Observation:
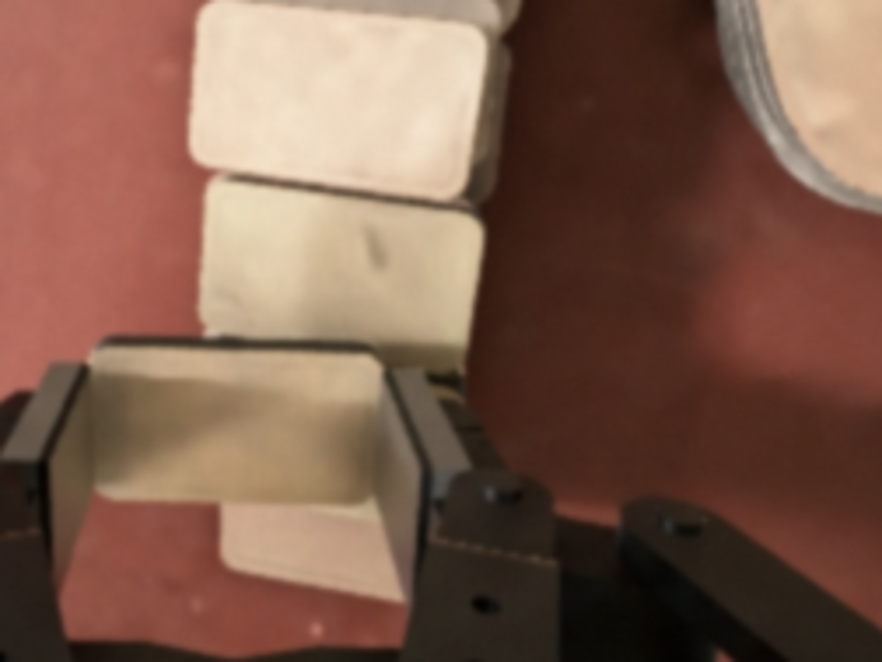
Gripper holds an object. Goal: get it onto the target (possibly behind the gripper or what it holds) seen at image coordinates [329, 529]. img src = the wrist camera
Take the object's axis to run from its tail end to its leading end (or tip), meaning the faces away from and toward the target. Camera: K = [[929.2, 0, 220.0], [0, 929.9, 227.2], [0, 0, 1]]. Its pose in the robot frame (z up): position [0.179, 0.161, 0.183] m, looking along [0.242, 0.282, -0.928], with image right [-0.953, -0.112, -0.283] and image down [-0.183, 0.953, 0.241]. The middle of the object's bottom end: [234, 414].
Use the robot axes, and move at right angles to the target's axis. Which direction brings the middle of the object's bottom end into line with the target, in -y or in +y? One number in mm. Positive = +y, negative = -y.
+39.2
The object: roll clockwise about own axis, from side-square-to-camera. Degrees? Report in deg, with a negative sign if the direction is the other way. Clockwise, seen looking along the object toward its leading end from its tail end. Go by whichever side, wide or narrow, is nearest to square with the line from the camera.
+1
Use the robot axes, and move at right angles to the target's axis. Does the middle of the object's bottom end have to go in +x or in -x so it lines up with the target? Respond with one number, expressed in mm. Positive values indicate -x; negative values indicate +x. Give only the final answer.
+16.0
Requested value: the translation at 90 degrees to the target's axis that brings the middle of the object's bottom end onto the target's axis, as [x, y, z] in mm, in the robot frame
[-16.0, 39.2, 0.0]
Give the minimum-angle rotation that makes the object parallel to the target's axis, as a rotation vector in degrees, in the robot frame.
[3, 16, 0]
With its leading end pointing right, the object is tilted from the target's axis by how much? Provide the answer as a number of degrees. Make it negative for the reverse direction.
-16
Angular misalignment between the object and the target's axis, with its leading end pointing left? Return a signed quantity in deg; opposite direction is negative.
+16
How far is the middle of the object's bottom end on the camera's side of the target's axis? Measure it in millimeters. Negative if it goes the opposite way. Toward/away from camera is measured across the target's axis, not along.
+34.5
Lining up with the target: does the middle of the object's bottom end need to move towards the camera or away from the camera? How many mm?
Away, 34.5 mm
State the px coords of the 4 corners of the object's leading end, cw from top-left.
[91, 333], [383, 341], [370, 490], [95, 482]
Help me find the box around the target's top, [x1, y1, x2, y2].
[219, 449, 452, 611]
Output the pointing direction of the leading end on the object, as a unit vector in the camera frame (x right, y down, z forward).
[0.02, -0.33, 0.95]
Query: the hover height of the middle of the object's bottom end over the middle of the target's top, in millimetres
34.3 mm
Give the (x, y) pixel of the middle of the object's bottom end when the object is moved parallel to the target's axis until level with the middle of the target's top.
[280, 342]
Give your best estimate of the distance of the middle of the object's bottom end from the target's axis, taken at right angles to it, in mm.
42.3 mm
